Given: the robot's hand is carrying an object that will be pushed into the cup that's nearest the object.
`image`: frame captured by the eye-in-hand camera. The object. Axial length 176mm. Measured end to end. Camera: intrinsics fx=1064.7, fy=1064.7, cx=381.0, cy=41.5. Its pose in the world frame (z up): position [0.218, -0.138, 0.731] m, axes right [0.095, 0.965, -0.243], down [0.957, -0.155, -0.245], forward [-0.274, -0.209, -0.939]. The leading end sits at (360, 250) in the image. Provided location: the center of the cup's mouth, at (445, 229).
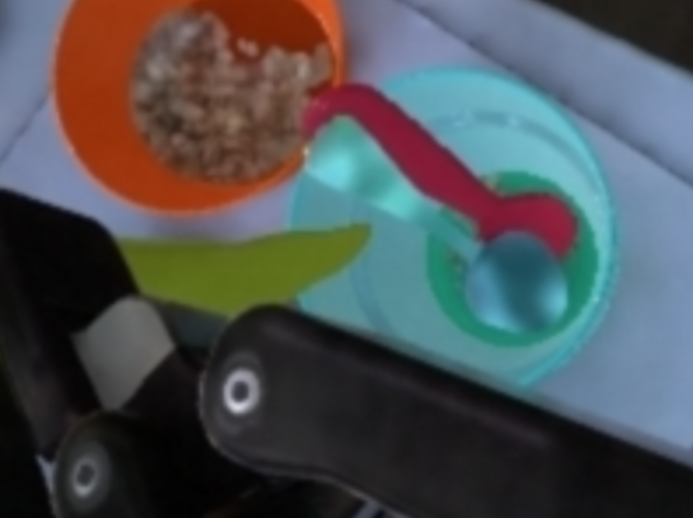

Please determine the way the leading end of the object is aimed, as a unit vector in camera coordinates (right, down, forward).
[0.33, 0.15, 0.93]
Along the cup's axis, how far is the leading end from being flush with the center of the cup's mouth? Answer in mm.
Hard to tell when looking along the axis: about 0 to 11 mm. A look from the side would help.
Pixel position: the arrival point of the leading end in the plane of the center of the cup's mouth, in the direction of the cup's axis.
(367, 252)
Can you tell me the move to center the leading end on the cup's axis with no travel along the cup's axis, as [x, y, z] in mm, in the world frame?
[-3.4, 21.1, 0.0]
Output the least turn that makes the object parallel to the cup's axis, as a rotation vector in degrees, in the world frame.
[-6, -5, 0]
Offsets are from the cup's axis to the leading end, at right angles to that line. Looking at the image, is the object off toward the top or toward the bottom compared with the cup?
It's off toward the bottom of the image.
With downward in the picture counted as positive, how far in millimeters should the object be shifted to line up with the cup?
-5.4 mm
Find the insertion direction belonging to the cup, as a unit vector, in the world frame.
[0.00, 0.00, -1.00]
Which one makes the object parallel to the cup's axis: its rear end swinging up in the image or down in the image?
Up
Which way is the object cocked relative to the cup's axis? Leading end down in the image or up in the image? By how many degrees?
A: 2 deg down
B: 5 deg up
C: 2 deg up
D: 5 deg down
B
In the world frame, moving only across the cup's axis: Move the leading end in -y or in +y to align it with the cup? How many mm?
21.1 mm +y
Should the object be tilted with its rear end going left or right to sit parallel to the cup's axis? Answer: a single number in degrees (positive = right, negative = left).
5
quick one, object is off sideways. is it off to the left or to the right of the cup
to the left
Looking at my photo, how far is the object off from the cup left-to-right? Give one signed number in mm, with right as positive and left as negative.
-20.7 mm
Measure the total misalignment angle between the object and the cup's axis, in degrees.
7
